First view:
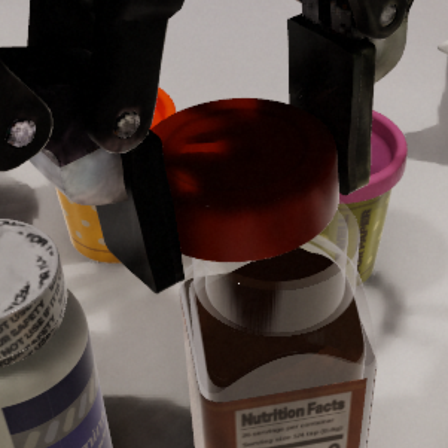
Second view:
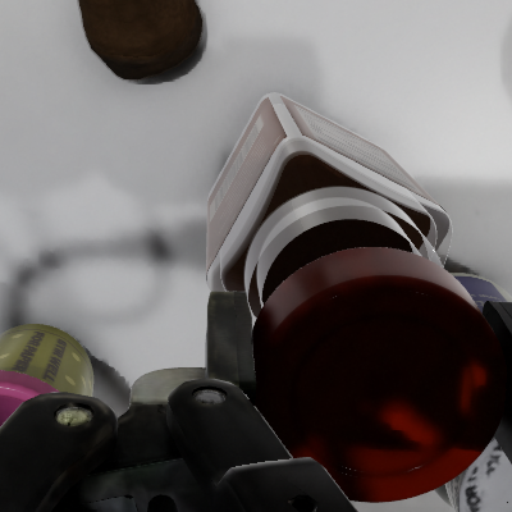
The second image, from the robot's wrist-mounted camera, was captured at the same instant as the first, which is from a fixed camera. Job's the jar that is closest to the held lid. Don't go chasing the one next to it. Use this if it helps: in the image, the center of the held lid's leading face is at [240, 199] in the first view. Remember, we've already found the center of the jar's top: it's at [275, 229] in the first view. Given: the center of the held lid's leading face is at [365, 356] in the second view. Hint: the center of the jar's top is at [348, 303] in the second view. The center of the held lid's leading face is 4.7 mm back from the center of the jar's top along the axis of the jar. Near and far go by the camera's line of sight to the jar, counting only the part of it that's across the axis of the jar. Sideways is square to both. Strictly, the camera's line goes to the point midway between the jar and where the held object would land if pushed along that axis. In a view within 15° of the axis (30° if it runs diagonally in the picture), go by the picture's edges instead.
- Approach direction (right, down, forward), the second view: [0.03, -0.19, 0.98]
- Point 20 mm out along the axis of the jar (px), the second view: [366, 347]
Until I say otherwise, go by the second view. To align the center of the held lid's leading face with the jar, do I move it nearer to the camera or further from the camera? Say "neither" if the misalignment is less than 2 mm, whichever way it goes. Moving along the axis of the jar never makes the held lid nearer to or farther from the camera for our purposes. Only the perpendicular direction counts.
Nearer
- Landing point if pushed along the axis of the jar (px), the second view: [361, 346]
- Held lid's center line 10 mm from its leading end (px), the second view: [376, 385]
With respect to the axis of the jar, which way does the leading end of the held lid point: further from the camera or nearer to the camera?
Nearer
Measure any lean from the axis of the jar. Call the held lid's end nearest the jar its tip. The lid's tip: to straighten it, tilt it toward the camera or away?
Away, by 5°.
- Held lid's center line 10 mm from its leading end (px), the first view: [237, 162]
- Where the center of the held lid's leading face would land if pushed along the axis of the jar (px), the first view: [241, 215]
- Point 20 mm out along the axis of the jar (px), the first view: [276, 157]
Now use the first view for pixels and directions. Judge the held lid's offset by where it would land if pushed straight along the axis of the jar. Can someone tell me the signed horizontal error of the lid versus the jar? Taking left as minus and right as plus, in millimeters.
-7.7 mm
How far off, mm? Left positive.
7.7 mm
